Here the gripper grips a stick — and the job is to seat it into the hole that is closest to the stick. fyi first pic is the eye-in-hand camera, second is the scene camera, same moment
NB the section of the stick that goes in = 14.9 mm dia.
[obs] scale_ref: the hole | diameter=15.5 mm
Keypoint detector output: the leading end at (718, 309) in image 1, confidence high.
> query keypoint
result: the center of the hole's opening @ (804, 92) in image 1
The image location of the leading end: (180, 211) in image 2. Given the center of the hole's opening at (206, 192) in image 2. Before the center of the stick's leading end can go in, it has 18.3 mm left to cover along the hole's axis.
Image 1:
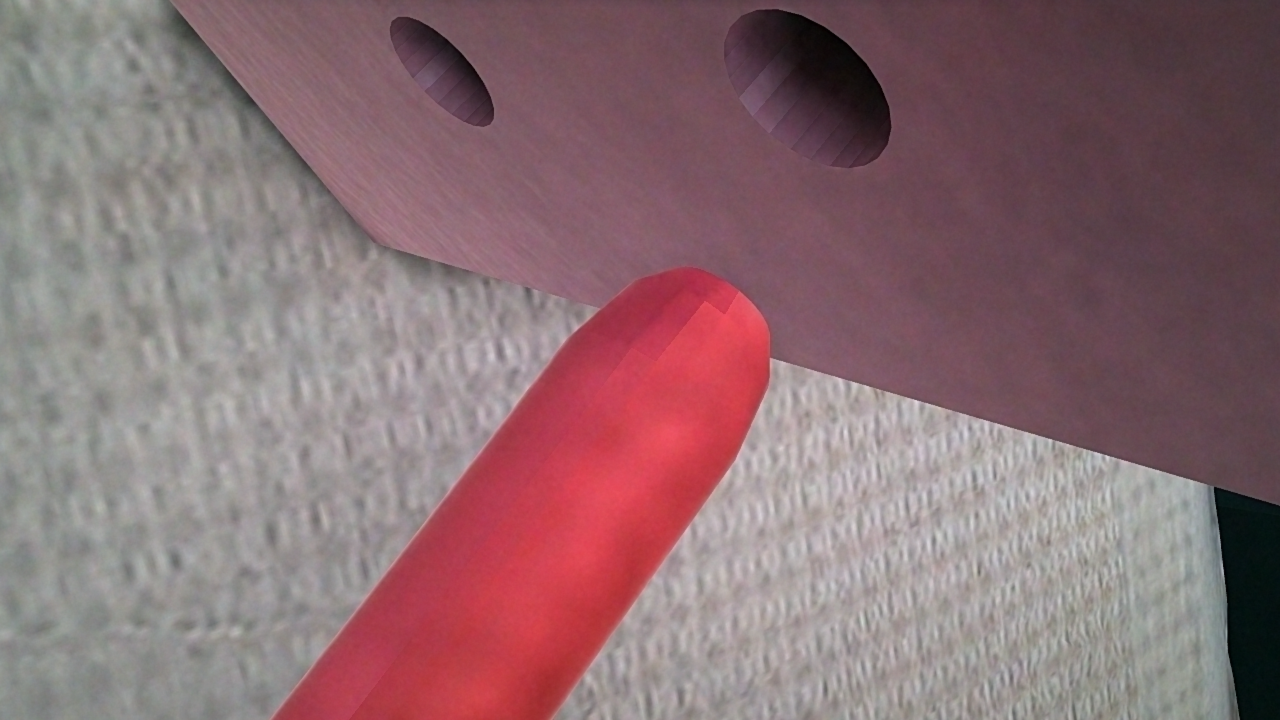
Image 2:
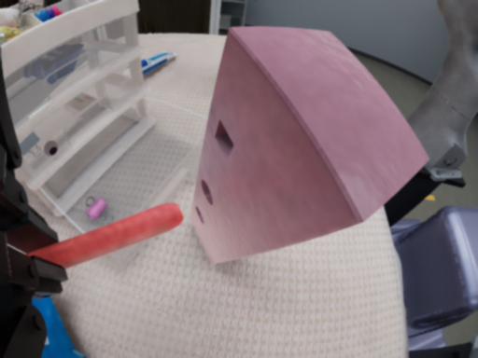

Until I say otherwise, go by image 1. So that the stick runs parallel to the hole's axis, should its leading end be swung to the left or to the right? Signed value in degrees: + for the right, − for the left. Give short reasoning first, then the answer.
Leading end at (718, 309)
30 mm back along its center line: (465, 639)
If it were straight, that would be at (457, 634)
The difference has a component of 9.1 px to the right
At about 15.3 px/mm, that's 9.1 / 15.3 = 0.6 mm
Its tail end leans asin(0.6 / 30) = 1° that way, so its leading end points to the left
Final answer: 1
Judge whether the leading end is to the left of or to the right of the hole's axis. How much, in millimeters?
Right, 5.5 mm
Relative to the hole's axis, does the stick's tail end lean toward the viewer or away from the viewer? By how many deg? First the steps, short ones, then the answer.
If it were straight, the stick would be seen about 66° from end-on
It's seen about 63° from end-on
Its tail end leans 66 - 63 = 3° toward the viewer, so its leading end points away from the viewer
Final answer: Toward, 3 degrees
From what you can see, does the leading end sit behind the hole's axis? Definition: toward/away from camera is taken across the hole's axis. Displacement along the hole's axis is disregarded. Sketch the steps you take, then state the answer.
Image 1: leading end at (718, 309), hole at (804, 92)
Image 2: leading end at (180, 211), hole at (206, 192)
Let g be the gap along the axis, d the offset away from image 1's camera, and s the offset to the right in image 1
s ≈ 5.5 mm
In image 1 it looks 15.9 mm out along the axis: 0.82 g + 0.58 d - 0.02 s = 15.9
In image 2 it looks 4.6 mm across the axis (down is positive): 0.83 d + 0.56 s = 4.6
Solving: g = 18.2 mm, d = 1.8 mm
Final answer: Yes
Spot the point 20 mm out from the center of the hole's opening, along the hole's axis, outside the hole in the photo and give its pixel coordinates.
(654, 270)
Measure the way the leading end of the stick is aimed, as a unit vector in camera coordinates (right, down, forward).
[0.57, -0.73, 0.37]
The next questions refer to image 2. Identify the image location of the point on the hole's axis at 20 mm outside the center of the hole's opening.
(173, 205)
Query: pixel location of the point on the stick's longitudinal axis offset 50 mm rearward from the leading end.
(93, 242)
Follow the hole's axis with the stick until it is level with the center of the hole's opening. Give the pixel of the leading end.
(211, 199)
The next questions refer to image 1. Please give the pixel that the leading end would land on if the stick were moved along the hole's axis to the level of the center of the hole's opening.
(849, 147)
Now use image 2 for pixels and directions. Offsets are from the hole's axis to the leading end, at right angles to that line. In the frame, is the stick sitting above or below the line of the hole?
Below
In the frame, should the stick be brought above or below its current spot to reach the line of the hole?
Above
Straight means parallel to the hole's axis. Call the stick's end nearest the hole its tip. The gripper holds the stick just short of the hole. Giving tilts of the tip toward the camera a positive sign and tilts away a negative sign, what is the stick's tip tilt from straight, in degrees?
-2°
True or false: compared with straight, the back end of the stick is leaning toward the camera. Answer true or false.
true
